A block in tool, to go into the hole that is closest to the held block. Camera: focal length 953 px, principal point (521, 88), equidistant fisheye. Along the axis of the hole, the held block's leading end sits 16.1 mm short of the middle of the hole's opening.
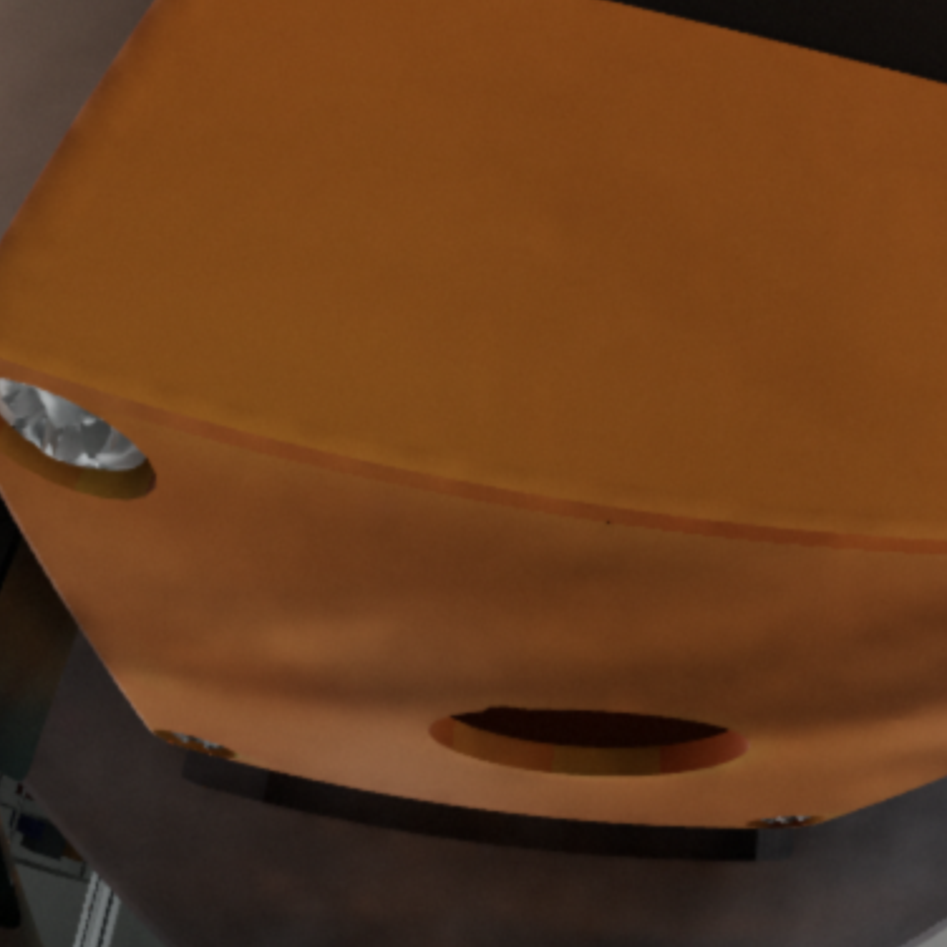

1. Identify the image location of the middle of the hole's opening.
(509, 588)

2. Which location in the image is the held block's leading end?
(522, 551)

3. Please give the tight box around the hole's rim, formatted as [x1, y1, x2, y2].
[178, 350, 795, 860]

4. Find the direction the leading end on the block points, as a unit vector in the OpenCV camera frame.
[-0.20, 0.76, 0.62]

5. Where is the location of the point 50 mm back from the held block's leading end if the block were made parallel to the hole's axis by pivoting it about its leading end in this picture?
(468, 319)

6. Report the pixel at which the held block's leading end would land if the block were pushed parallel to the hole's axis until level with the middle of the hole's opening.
(532, 592)

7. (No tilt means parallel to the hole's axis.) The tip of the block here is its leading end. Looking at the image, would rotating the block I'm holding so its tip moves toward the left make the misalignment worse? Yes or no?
Yes

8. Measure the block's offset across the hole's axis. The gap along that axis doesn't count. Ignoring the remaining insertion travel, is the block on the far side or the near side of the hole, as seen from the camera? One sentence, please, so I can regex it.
It is on the near side.

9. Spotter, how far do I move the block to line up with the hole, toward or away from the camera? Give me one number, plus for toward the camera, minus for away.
-1.3 mm

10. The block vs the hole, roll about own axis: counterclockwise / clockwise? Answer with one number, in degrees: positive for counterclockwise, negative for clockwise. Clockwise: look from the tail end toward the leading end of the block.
1

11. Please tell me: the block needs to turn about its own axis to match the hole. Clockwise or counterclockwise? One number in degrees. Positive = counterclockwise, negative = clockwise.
-1
